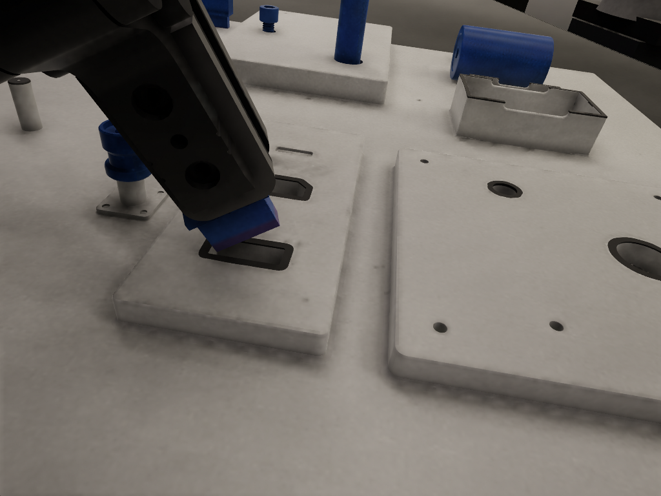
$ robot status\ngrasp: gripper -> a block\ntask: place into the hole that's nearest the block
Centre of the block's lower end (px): x=247, y=231
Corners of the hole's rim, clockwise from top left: x=216, y=236, x=285, y=248, x=279, y=265, x=206, y=253
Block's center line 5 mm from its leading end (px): x=238, y=218
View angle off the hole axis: 52.2°
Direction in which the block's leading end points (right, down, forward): [0.34, 0.67, 0.66]
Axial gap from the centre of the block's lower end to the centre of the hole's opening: 6.1 mm
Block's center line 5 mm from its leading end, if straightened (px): x=247, y=215
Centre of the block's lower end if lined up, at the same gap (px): x=246, y=232
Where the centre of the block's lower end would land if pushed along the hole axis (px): x=247, y=249

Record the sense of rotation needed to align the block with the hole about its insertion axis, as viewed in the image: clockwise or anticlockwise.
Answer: clockwise

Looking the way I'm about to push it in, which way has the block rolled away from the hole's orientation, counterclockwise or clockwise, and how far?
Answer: Counterclockwise, 18.3°.

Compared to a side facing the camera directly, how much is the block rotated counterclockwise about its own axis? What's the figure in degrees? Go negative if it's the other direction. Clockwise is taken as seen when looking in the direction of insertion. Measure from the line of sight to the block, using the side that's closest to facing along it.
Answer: -16.8

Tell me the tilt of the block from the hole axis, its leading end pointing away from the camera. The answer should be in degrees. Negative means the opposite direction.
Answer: 3.8

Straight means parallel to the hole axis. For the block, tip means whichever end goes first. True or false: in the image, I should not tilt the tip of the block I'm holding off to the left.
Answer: False

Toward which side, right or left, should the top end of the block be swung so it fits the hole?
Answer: right

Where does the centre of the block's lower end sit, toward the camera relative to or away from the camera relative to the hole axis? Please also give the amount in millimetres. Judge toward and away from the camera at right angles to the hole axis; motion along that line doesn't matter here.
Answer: Away, 0.3 mm
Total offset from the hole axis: 0.4 mm
